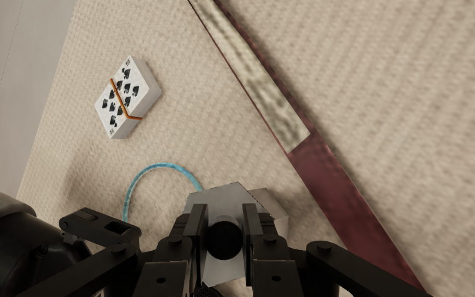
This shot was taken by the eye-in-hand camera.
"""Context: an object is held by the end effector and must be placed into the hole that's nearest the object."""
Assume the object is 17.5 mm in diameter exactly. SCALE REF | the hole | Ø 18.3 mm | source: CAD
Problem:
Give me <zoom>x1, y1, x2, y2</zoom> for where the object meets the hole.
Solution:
<zoom>180, 190, 280, 290</zoom>
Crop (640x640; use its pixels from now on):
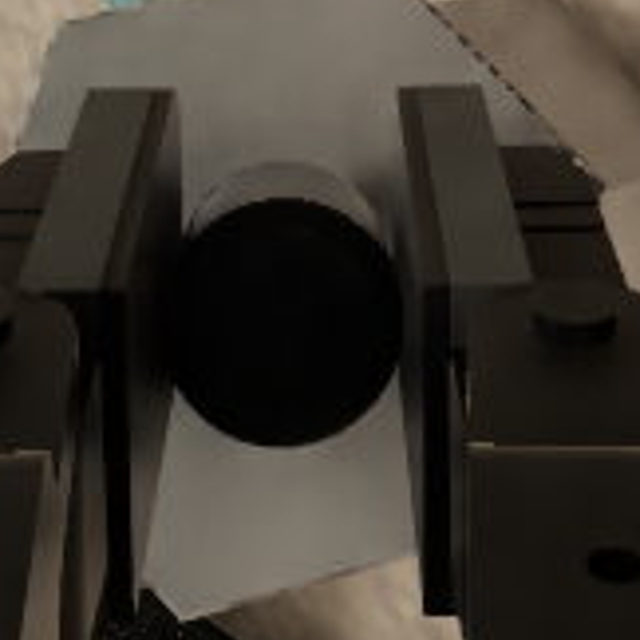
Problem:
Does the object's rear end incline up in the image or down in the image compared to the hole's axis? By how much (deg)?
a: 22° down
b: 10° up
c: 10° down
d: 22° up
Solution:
c
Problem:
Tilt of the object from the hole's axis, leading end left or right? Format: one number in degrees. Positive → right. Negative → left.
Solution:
0
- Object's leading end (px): [284, 262]
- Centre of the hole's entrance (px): [281, 266]
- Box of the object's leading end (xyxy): [184, 160, 385, 365]
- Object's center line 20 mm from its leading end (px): [283, 299]
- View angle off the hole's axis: 2°
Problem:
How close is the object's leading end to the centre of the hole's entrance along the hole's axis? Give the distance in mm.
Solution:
Can't tell exactly when looking along the axis: roughly 0 to 11 mm. A side view would help.
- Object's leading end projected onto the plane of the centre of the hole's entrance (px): [285, 264]
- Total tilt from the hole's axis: 10°
